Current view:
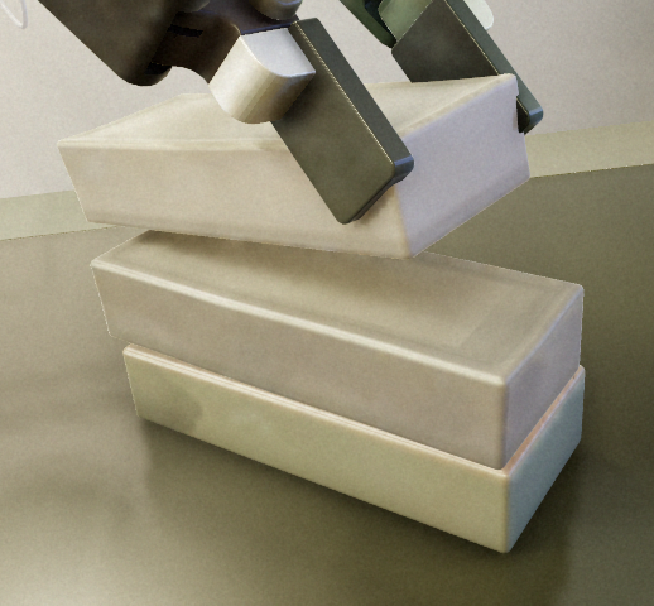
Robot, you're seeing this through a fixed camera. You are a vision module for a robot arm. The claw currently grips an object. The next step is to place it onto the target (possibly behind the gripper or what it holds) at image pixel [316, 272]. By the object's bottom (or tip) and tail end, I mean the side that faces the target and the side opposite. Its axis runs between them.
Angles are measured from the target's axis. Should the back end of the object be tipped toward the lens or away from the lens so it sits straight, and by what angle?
Toward the lens, 6.3°

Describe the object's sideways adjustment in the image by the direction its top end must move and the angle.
Right, 8.2°

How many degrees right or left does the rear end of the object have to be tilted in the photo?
8.2° right.

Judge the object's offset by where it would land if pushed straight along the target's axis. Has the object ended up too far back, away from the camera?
Yes

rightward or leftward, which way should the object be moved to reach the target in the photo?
rightward
